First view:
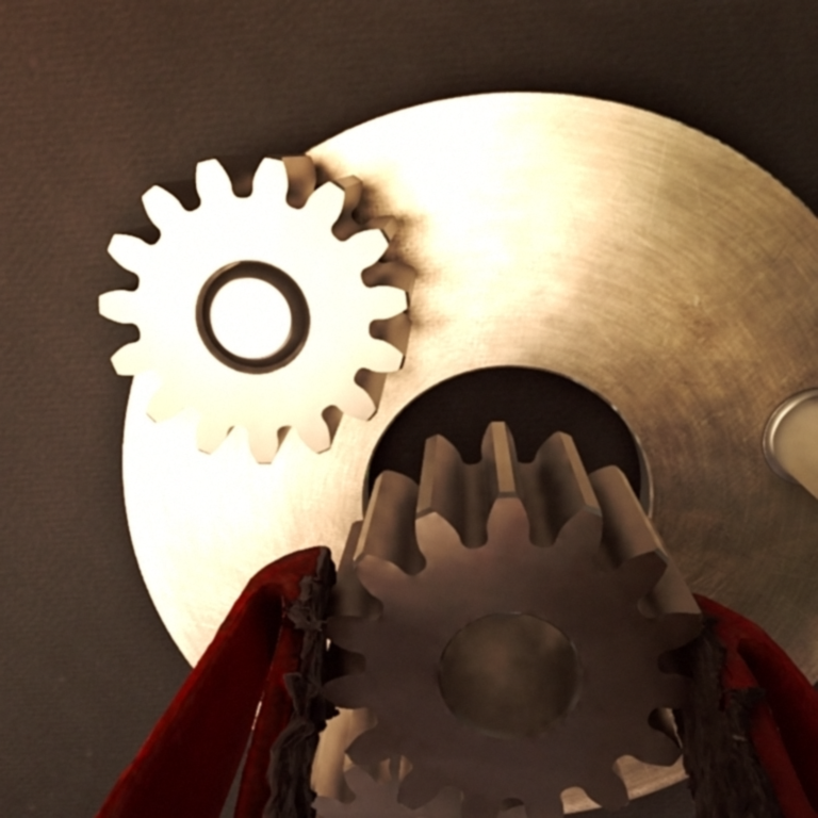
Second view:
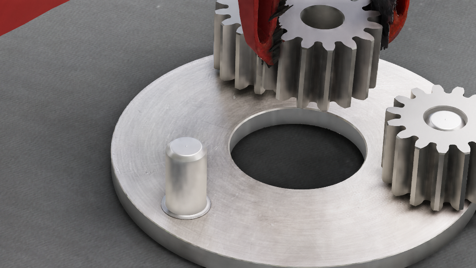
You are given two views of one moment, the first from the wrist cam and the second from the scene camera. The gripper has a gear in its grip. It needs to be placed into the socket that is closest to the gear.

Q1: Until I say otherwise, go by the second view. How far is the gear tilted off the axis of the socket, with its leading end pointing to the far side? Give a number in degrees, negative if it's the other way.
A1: 0
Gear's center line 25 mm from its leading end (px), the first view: (510, 675)
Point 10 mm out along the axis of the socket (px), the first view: (510, 530)
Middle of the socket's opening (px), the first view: (506, 505)
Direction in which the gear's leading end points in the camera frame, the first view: [0.06, -0.28, 0.96]
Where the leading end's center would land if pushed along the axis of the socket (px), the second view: (312, 152)
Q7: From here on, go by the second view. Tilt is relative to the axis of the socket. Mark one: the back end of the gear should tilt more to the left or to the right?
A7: left
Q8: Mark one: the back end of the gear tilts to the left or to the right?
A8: right
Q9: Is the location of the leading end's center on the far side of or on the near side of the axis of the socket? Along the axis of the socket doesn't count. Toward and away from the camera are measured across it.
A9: Near side
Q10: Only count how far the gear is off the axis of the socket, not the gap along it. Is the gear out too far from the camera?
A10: No
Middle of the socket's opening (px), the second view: (297, 146)
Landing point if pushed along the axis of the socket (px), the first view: (487, 476)
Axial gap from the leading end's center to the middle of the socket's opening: 34 mm
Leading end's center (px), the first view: (500, 568)
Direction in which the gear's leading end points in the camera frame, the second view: [-0.05, 0.80, 0.59]
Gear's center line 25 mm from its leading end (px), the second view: (322, 17)
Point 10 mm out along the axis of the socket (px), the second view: (299, 124)
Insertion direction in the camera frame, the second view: [-0.02, 0.81, 0.59]
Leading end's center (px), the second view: (317, 76)
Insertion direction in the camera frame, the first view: [0.04, -0.30, 0.95]
